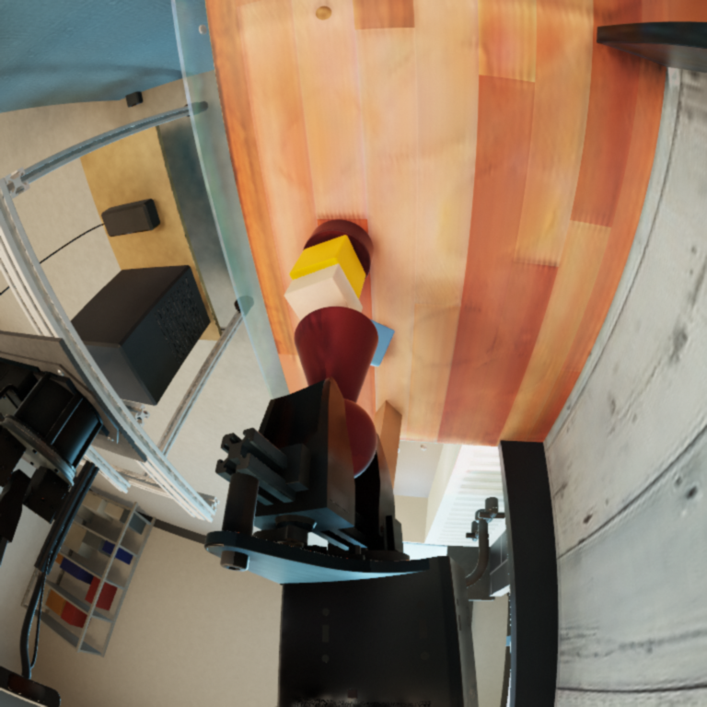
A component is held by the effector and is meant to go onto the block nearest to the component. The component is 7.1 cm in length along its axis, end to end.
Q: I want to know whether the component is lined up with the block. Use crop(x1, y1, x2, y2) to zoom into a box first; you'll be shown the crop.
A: crop(250, 240, 450, 440)
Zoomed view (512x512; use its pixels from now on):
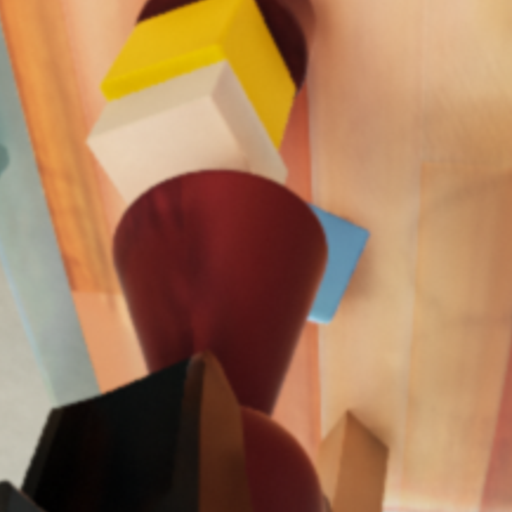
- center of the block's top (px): (180, 177)
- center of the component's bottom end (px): (219, 251)
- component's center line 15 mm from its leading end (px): (218, 310)
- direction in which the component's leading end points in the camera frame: [-0.02, -0.70, 0.71]
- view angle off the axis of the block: 40°
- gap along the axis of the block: 13.2 mm
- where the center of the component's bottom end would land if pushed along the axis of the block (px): (234, 207)
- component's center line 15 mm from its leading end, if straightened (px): (201, 308)
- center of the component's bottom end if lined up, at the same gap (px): (163, 220)
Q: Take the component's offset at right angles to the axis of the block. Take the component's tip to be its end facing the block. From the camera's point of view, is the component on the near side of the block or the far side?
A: The far side.
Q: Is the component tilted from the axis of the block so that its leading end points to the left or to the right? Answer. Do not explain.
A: left
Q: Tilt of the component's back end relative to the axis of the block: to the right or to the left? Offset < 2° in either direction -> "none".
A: right
